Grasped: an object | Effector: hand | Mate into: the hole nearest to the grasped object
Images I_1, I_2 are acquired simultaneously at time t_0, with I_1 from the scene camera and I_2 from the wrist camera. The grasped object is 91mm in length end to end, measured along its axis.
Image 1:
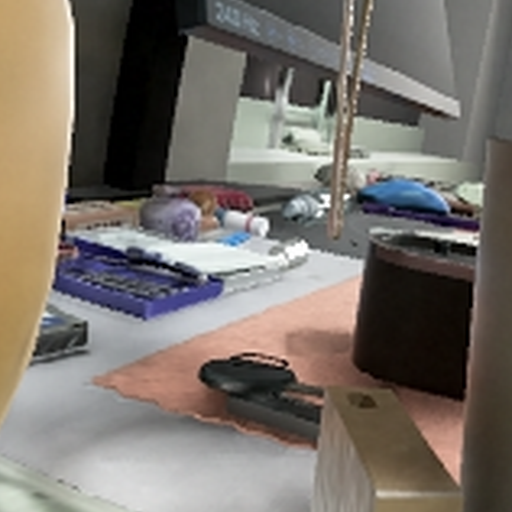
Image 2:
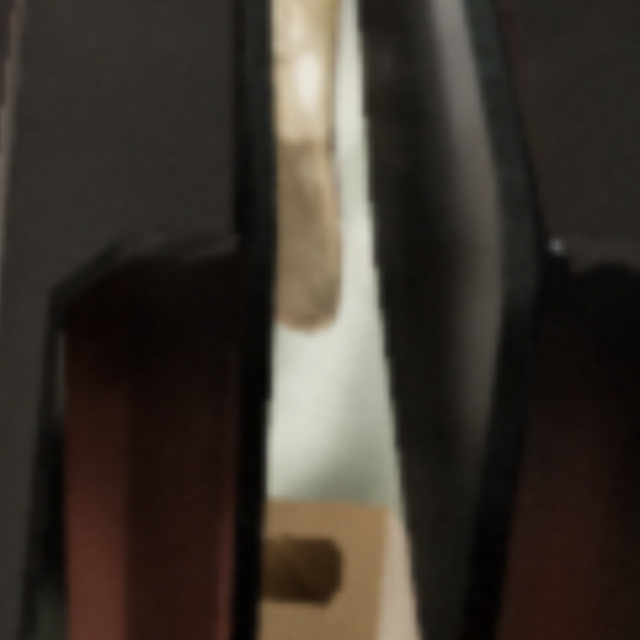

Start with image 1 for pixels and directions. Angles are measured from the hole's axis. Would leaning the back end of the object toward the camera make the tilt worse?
No
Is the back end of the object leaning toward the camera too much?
No
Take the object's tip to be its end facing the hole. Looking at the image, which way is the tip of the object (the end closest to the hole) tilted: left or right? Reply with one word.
right
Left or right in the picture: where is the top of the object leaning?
Left
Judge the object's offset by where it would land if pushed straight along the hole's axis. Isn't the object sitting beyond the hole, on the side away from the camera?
Yes
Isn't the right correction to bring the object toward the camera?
Yes
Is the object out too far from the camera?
Yes
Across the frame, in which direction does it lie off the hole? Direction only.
left
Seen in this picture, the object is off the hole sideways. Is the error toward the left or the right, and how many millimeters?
Toward the left, 9 mm
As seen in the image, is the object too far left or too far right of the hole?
Too far left
